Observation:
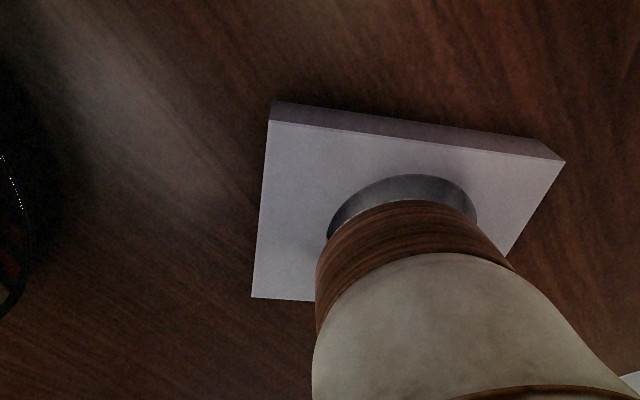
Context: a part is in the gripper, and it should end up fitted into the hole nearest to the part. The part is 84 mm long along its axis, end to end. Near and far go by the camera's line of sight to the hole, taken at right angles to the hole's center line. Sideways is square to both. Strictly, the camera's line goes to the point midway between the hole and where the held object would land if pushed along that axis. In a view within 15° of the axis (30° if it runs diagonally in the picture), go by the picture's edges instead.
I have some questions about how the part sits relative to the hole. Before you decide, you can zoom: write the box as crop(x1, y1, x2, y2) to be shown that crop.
crop(150, 20, 530, 400)
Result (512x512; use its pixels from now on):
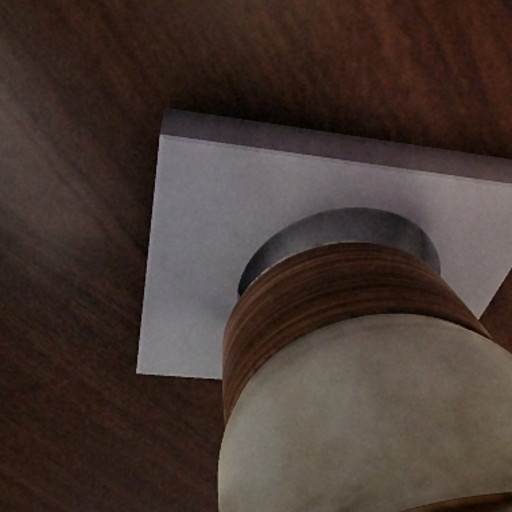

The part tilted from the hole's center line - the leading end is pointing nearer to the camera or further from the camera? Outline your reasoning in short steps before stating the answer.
If it were straight, the part would be seen about 48° from end-on
It's seen about 40° from end-on
Its rear end leans 48 - 40 = 8° nearer to the camera, so its leading end points further from the camera
Answer: Further

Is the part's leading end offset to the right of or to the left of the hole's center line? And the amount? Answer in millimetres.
5.2 mm left

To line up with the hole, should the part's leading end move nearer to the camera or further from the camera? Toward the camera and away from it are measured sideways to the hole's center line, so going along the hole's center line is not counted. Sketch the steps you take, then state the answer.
Leading end at [334, 333], hole at [338, 295]
Gap along the axis ≈ 24.1 mm
Pushed straight in, it lands at [317, 282]
Its miss has a component of 17.9 px nearer to the camera
Scale that way ≈ 2.12 px/mm
Offset = 17.9 / 2.12 = 8.4 mm
Answer: Further

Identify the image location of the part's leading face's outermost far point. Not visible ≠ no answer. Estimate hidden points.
[361, 405]

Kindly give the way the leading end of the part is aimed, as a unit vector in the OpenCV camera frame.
[-0.04, -0.45, 0.89]

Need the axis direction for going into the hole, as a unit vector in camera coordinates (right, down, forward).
[-0.06, -0.57, 0.82]

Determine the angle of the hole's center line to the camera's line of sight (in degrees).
44

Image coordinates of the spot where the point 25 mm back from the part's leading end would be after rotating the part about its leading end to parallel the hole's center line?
[357, 403]

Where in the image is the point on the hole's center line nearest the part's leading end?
[357, 346]
